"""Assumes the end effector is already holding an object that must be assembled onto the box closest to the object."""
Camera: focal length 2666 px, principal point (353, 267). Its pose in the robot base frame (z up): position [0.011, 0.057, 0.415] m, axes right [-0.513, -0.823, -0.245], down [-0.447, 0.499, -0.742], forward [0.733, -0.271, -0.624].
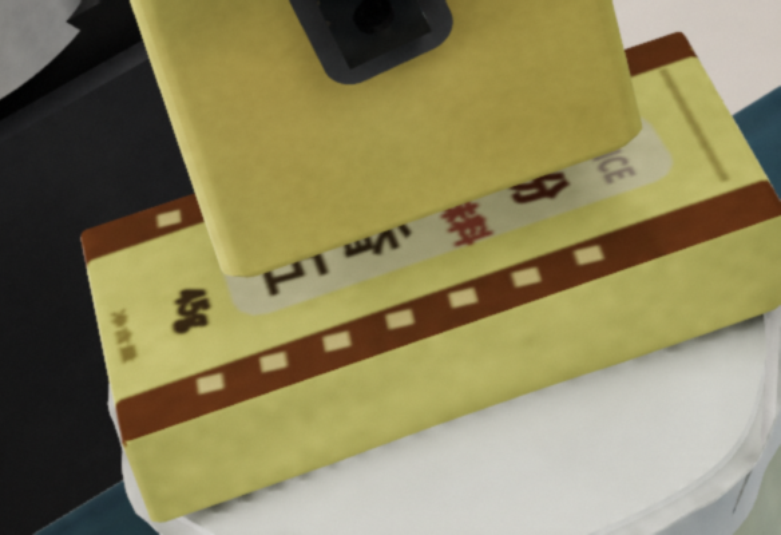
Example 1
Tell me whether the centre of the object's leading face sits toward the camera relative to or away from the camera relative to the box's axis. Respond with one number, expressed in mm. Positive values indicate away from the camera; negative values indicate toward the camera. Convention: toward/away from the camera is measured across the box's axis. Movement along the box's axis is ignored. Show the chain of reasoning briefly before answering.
Bottom at (391, 104), box at (415, 224)
Gap along the axis ≈ 19.3 mm
Pushed straight on, it lands at (416, 187)
Its miss has a component of 35.2 px away from the camera
Scale that way ≈ 3.39 px/mm
Offset = 35.2 / 3.39 = 10.4 mm
Final answer: +10.4
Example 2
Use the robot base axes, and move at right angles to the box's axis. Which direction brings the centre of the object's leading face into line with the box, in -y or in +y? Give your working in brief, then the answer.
Move right ≈ -2.1 mm, along [-0.38, -0.92, 0.00]
Move away from the camera ≈ -10.4 mm, along [0.92, -0.38, 0.00]
y: -2.1 × -0.92 + -10.4 × -0.38 = 5.9 mm
Final answer: +y
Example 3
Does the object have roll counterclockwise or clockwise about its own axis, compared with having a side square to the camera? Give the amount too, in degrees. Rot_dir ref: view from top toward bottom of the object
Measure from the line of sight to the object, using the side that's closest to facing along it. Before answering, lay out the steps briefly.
Across its bottom, its midline runs from (199, 171) to (583, 37)
Square to the camera, that would run from (198, 165) to (586, 43)
So it's rolled about 3° counterclockwise
Final answer: Counterclockwise, 3°
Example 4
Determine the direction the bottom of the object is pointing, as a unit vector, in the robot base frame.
[0.00, -0.01, -1.00]
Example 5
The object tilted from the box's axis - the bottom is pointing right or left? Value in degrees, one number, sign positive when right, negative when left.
0
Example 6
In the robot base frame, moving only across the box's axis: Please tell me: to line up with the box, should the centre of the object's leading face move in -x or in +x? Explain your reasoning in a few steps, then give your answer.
Move right ≈ -2.1 mm, along [-0.38, -0.92, 0.00]
Move away from the camera ≈ -10.4 mm, along [0.92, -0.38, 0.00]
x: -2.1 × -0.38 + -10.4 × 0.92 = -8.8 mm
Final answer: -x
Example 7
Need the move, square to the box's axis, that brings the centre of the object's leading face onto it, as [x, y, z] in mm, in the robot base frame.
[-8.8, 5.9, 0.0]
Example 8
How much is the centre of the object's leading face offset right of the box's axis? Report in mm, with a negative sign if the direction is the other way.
+2.1
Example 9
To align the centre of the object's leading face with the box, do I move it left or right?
Left
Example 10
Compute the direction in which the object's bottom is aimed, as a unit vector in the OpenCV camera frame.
[0.25, 0.74, 0.63]
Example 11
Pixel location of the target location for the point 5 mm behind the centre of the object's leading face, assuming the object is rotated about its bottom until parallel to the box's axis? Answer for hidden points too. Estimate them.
(385, 82)
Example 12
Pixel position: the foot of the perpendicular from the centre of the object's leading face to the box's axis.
(390, 141)
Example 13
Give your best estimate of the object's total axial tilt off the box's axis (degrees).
0°
